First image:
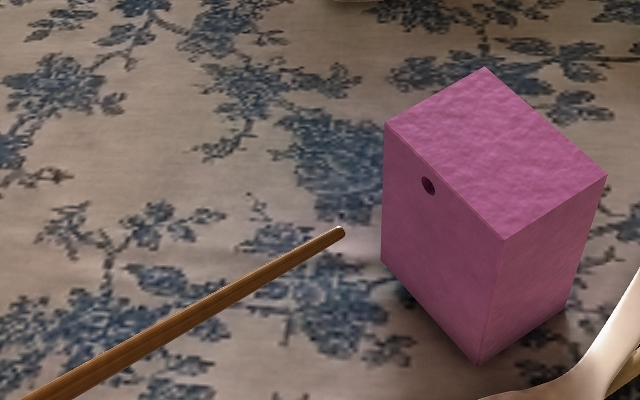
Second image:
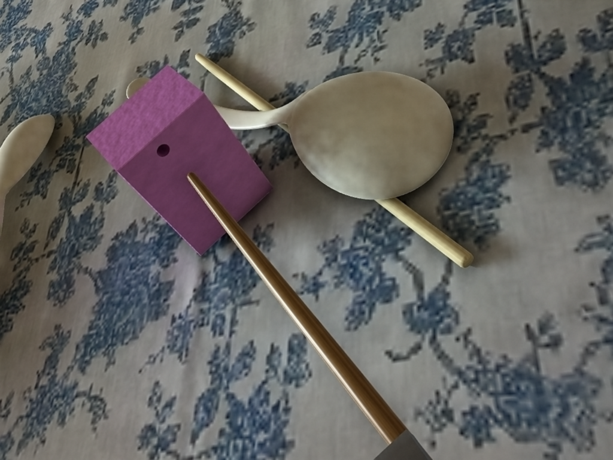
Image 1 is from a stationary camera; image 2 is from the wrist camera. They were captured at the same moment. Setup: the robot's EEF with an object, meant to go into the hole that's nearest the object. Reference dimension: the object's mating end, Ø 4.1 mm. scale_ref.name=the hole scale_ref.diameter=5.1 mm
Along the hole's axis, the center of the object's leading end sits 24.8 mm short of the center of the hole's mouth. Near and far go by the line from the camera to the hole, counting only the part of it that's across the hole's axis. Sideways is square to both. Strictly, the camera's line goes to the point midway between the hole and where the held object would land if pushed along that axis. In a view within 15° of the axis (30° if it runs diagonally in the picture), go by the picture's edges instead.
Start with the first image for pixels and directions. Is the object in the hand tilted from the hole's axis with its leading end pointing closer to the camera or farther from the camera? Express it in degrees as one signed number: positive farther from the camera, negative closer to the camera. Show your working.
If it were straight, the object would be seen about 71° from end-on
It's seen about 79° from end-on
Its tail end leans 79 - 71 = 8° farther from the camera, so its leading end points closer to the camera
Final answer: -8
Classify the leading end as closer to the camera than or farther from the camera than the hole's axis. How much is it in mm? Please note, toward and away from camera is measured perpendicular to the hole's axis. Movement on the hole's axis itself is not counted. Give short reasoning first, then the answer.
The first image: leading end at (343, 230), hole at (428, 186)
The second image: leading end at (190, 174), hole at (163, 150)
Let g be the gap along the axis, d the offset away from the first image's camera, and s the offset downward in the first image
s ≈ -1.3 mm
In the first image it looks 21.4 mm out along the axis: 0.91 g + 0.42 d = 21.4
In the second image it looks -0.4 mm across the axis (down is positive): 0.56 d - 0.83 s = -0.4
Solving: g = 24.7 mm, d = -2.6 mm
Final answer: closer, 2.6 mm
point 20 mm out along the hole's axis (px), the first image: (359, 227)
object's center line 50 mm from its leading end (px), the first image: (144, 343)
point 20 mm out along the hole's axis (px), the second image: (187, 174)
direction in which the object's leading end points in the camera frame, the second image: [-0.54, -0.61, 0.58]
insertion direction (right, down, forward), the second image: [-0.57, -0.49, 0.66]
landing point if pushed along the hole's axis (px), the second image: (159, 144)
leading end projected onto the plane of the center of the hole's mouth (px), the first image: (429, 178)
